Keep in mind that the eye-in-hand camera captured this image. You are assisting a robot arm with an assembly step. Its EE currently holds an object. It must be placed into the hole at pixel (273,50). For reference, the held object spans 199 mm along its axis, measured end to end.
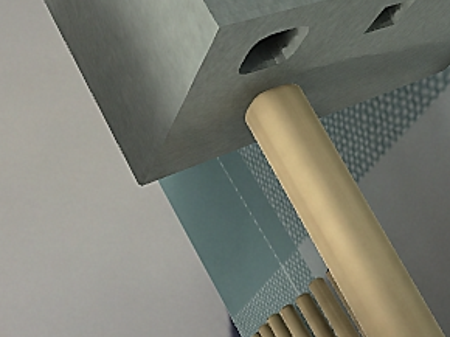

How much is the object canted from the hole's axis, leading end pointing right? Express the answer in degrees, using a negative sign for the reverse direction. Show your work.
Leading end at x=269, y=98
20 mm back along its center line: x=367, y=270
If it were straight, that would be at x=368, y=269
The difference has a component of 0.9 px left
At about 10.29 px/mm, that's 0.9 / 10.29 = 0.1 mm
Its back end leans asin(0.1 / 20) = 0° that way
Final answer: 0
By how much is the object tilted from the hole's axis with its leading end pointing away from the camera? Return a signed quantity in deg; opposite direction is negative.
1
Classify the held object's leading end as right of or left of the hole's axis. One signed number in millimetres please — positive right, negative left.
-2.7
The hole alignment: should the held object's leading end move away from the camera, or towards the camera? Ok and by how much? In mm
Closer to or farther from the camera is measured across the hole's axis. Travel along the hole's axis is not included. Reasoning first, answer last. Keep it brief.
Leading end at x=269, y=98, hole at x=273, y=50
Gap along the axis ≈ 1.4 mm
Pushed straight in, it lands at x=263, y=87
Its miss has a component of 26.5 px away from the camera
Scale that way ≈ 3.47 px/mm
Offset = 26.5 / 3.47 = 7.6 mm
Final answer: 7.6 mm towards
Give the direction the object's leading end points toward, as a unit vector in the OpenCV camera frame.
[-0.48, -0.85, 0.20]
